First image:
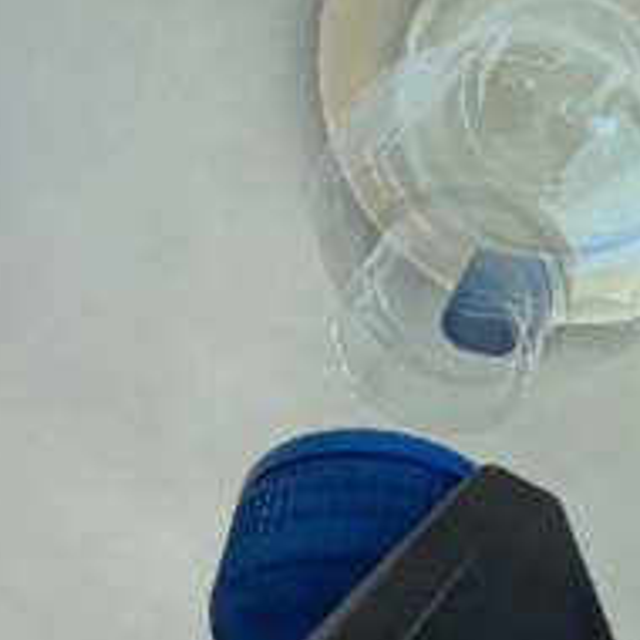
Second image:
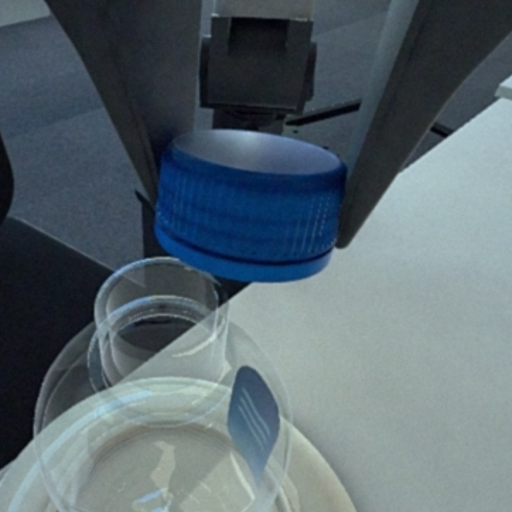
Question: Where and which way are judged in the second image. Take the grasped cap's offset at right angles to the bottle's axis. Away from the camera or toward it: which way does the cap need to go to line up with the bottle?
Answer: toward

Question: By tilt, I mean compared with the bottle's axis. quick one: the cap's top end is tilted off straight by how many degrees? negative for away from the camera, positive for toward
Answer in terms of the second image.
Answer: -16°

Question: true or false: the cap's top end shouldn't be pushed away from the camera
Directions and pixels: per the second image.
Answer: true

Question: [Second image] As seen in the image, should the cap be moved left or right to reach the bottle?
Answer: Left

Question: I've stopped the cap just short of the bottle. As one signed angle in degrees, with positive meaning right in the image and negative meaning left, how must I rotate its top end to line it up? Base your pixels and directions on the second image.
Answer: -4°
